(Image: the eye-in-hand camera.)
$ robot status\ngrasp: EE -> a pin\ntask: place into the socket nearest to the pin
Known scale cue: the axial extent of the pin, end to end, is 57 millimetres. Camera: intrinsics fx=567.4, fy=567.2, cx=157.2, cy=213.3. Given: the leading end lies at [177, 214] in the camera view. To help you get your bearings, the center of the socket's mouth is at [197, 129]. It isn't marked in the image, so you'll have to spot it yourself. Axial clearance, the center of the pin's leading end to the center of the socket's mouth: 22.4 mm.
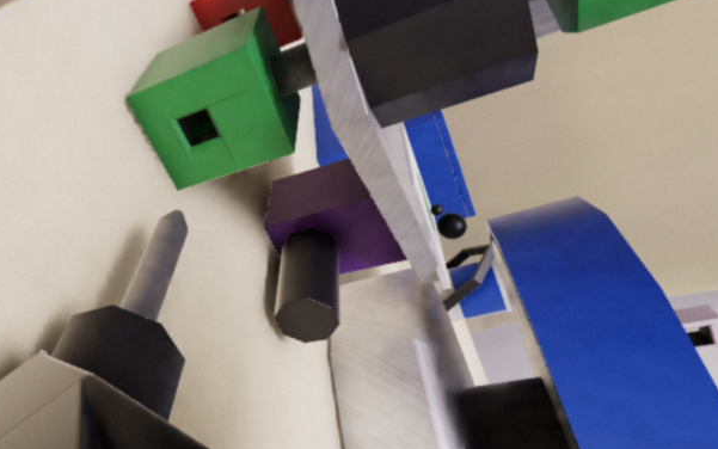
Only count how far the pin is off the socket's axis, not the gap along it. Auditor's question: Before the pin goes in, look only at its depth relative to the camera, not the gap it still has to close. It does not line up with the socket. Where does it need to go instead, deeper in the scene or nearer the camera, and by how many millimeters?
Nearer the camera, 3.1 mm

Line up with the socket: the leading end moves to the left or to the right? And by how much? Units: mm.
2.5 mm left

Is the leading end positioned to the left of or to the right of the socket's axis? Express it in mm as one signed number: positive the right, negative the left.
2.5

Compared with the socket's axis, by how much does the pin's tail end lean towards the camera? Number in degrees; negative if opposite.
1

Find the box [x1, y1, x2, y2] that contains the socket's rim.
[175, 109, 219, 148]

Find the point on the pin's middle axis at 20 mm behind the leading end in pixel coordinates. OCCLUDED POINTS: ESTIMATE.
[144, 297]

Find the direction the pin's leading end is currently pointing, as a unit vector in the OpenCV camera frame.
[0.25, -0.55, 0.80]

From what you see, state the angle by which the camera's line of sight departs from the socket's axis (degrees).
29

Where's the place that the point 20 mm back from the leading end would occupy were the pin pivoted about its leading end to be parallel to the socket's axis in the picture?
[144, 299]

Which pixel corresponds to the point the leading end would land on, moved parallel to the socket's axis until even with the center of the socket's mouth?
[204, 148]
